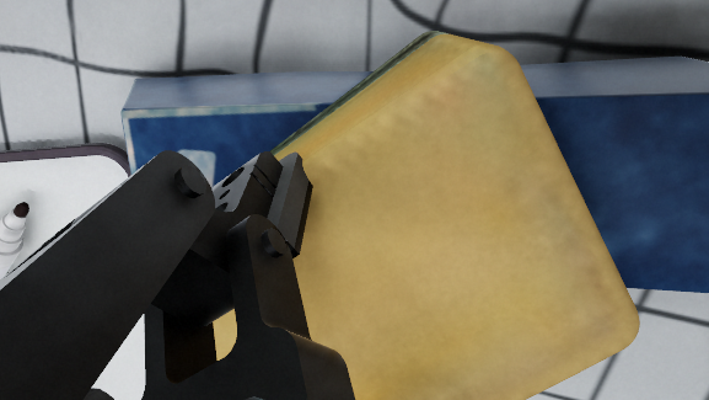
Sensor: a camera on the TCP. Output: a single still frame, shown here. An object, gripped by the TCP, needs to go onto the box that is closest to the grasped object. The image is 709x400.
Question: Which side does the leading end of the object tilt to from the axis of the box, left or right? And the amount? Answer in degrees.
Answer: Left, 1°
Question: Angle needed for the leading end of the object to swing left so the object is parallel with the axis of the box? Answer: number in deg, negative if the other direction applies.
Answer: -1
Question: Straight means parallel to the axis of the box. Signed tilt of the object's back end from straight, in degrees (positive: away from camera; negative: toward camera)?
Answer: -6°
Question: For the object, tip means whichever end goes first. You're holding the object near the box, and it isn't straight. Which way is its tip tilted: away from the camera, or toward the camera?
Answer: away
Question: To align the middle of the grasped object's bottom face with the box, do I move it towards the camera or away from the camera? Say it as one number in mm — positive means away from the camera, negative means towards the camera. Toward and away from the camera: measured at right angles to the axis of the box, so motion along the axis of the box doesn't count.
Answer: -16
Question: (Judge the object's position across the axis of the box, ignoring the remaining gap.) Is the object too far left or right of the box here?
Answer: left
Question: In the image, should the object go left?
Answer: No
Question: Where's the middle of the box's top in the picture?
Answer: (418, 193)
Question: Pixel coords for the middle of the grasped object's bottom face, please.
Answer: (357, 243)
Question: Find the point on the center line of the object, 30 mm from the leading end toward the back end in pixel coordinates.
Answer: (340, 298)
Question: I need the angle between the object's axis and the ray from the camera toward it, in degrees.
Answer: 26°
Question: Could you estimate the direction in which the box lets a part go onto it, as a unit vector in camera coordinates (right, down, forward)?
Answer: [0.24, -0.41, 0.88]
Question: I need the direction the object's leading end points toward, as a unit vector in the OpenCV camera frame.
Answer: [0.20, -0.32, 0.93]
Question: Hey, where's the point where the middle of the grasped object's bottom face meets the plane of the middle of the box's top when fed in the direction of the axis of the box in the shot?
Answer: (362, 228)
